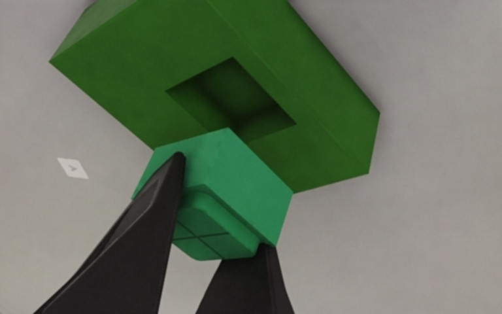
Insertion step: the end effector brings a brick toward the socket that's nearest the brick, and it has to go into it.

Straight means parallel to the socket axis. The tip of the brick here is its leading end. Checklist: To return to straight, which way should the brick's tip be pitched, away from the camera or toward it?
The tip should be pitched 4° away from the camera.
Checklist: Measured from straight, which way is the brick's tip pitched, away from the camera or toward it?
The tip is pitched 4° toward the camera.
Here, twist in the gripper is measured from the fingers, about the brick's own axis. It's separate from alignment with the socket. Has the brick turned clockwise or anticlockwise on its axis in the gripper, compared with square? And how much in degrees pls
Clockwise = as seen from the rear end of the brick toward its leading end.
clockwise, 9 degrees
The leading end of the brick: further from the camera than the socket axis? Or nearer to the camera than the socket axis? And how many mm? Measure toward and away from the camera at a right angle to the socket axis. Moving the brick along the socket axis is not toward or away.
nearer, 11.3 mm
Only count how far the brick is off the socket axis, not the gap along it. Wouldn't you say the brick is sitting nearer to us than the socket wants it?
Yes
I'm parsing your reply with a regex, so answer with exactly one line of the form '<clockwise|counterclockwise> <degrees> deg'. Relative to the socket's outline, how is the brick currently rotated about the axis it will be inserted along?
clockwise 3 deg
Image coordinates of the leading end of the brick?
(223, 169)
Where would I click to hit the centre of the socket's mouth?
(230, 107)
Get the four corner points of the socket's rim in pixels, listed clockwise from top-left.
(164, 90), (232, 56), (297, 124), (227, 149)
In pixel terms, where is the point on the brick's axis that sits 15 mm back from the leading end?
(207, 210)
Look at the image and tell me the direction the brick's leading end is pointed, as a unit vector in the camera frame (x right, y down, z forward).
[0.30, -0.79, 0.54]
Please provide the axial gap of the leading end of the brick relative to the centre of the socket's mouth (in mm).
33.6 mm
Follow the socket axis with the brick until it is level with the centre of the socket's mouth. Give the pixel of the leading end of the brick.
(252, 93)
